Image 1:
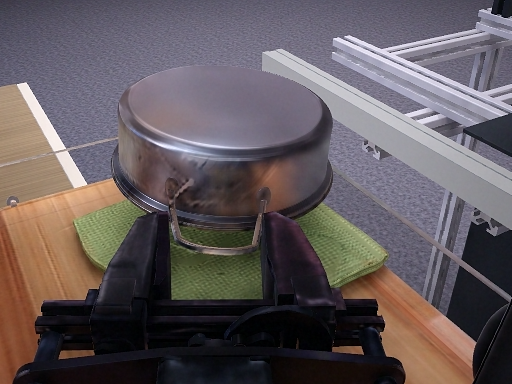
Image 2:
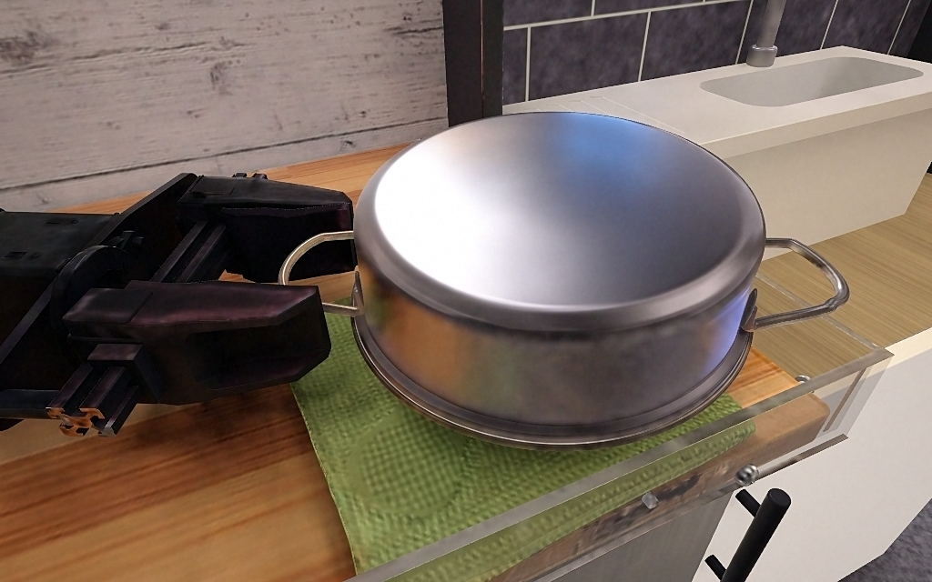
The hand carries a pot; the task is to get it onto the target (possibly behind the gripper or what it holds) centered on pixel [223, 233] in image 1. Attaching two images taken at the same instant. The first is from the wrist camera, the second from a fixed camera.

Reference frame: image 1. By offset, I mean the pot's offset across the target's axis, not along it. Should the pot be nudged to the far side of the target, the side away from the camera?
No

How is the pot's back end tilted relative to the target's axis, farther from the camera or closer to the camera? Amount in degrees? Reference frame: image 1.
closer, 0.8°

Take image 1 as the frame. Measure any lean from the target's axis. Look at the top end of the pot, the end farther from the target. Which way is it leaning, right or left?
Right

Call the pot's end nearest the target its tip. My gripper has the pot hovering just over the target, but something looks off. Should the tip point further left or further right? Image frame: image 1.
Further right.
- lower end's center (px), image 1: (222, 163)
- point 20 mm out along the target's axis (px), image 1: (222, 195)
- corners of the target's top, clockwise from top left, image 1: (64, 217), (258, 152), (397, 250), (166, 369)
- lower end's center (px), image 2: (542, 285)
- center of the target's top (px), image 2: (480, 357)
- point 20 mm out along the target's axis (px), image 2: (479, 303)
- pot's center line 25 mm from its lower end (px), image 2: (547, 203)
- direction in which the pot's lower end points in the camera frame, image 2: [0.05, 0.74, 0.67]
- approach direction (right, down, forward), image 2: [0.04, 0.80, 0.60]
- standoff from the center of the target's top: 26.2 mm
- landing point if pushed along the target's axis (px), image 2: (537, 358)
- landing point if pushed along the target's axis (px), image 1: (224, 212)
